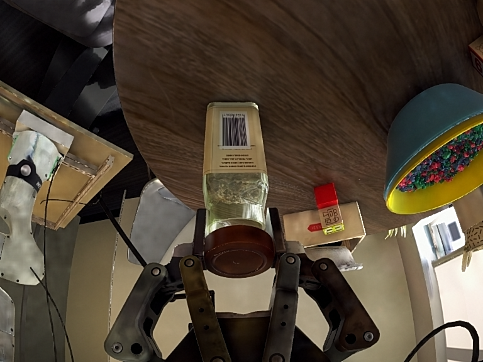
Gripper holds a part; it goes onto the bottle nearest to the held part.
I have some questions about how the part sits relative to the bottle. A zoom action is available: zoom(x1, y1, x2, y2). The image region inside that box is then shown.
zoom(180, 180, 300, 300)
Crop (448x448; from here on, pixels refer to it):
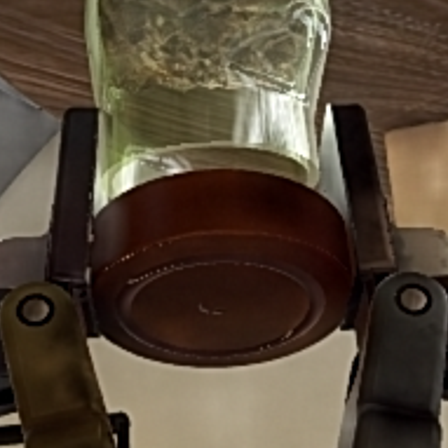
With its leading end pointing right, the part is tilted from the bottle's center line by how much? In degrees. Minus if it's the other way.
0
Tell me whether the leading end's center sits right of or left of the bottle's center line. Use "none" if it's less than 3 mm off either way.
none
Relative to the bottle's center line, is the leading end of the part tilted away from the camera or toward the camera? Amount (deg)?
away, 18°
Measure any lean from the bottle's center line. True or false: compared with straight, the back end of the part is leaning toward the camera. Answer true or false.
true
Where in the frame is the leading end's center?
[217, 249]
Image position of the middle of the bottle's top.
[210, 184]
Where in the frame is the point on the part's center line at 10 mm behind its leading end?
[220, 299]
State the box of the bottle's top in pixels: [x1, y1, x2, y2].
[100, 141, 319, 218]
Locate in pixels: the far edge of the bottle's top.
[212, 218]
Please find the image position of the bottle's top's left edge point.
[100, 188]
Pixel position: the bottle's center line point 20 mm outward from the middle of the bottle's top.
[215, 294]
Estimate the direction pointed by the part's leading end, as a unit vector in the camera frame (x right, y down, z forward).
[-0.05, -0.65, 0.76]
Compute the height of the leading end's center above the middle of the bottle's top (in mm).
12.1 mm
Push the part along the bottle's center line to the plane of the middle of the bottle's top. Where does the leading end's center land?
[214, 184]
